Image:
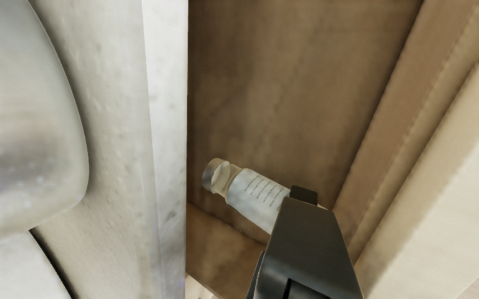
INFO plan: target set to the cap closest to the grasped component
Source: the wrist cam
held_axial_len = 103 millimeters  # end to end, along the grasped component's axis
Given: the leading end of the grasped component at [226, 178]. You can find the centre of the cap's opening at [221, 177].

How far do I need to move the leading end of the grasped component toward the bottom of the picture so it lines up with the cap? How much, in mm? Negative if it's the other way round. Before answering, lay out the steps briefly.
Leading end at [226, 178], cap at [221, 177]
Gap along the axis ≈ 9.2 mm
Pushed straight in, it lands at [219, 175]
Its miss has a component of 0.4 px toward the top of the picture
Scale that way ≈ 0.88 px/mm
Offset = 0.4 / 0.88 = 0.5 mm
Answer: 0.5
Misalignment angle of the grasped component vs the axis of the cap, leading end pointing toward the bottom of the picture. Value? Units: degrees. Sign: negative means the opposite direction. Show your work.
Leading end at [226, 178]
50 mm back along its center line: [264, 201]
If it were straight, that would be at [268, 196]
The difference has a component of 6.2 px toward the bottom of the picture
At about 1.04 px/mm, that's 6.2 / 1.04 = 6.0 mm
Its back end leans asin(6.0 / 50) = 7° that way, so its leading end points toward the top of the picture
Answer: -7
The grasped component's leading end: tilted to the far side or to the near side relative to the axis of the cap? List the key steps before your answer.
If it were straight, the grasped component would be seen about 65° from end-on
It's seen about 59° from end-on
Its back end leans 65 - 59 = 6° to the near side, so its leading end points to the far side
Answer: far side
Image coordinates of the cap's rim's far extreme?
[227, 179]
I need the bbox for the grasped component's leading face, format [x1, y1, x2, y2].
[214, 164, 236, 193]
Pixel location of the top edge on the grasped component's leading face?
[234, 164]
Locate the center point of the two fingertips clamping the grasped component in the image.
[298, 210]
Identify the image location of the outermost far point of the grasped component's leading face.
[233, 182]
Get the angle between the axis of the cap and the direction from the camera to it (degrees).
63 degrees
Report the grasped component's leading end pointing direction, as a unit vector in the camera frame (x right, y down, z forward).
[-0.77, -0.35, 0.53]
